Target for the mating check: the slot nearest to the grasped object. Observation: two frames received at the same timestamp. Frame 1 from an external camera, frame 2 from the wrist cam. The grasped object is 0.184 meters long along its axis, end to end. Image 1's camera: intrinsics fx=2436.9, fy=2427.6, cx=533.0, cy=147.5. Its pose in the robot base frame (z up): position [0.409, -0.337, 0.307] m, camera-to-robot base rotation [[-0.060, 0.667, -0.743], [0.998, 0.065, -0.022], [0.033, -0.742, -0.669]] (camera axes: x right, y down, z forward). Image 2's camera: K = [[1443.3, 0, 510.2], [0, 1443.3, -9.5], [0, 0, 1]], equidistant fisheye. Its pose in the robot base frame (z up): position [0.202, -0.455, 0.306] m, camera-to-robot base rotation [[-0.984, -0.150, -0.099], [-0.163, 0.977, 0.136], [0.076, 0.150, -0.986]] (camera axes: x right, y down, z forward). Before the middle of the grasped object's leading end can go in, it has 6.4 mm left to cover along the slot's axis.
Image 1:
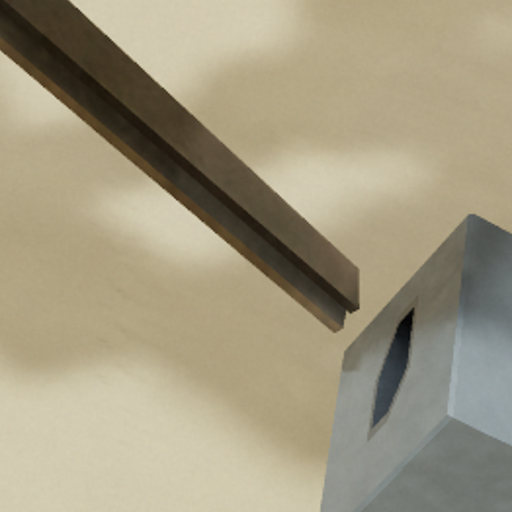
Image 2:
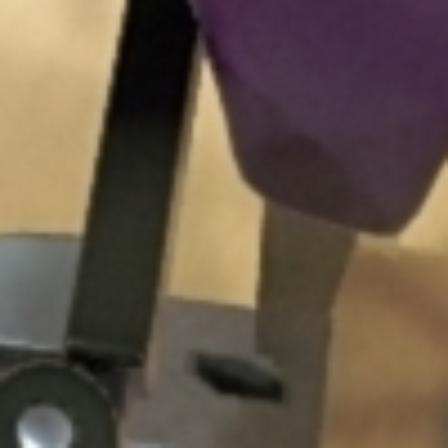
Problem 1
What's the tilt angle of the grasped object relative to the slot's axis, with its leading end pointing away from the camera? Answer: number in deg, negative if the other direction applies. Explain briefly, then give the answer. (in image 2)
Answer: If it were straight, the grasped object would be seen about 35° from end-on
It's seen about 18° from end-on
Its back end leans 35 - 18 = 17° closer to the camera, so its leading end points farther from the camera
Final answer: +17
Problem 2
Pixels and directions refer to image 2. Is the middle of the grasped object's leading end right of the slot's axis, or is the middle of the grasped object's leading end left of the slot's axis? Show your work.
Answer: Leading end at (282, 360), slot at (238, 377)
Gap along the axis ≈ 6.4 mm
Pushed straight in, it lands at (280, 382)
Its miss has a component of 42.0 px right
Scale that way ≈ 6.26 px/mm
Offset = 42.0 / 6.26 = 6.7 mm
Final answer: Right
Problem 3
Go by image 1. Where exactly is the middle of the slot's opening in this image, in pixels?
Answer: (393, 367)
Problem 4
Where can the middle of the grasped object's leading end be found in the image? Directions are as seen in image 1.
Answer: (352, 305)
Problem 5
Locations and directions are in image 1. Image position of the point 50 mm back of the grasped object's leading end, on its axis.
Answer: (47, 39)
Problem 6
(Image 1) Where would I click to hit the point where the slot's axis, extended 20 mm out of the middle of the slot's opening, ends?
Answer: (245, 295)
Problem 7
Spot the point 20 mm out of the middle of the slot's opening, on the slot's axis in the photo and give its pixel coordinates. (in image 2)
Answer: (243, 303)
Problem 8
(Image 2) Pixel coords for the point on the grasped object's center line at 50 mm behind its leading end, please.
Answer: (302, 239)
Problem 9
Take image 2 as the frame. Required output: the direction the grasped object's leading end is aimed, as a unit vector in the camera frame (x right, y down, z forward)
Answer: [-0.19, 0.53, 0.83]
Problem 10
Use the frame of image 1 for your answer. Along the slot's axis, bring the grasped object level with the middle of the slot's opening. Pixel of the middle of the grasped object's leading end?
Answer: (397, 327)
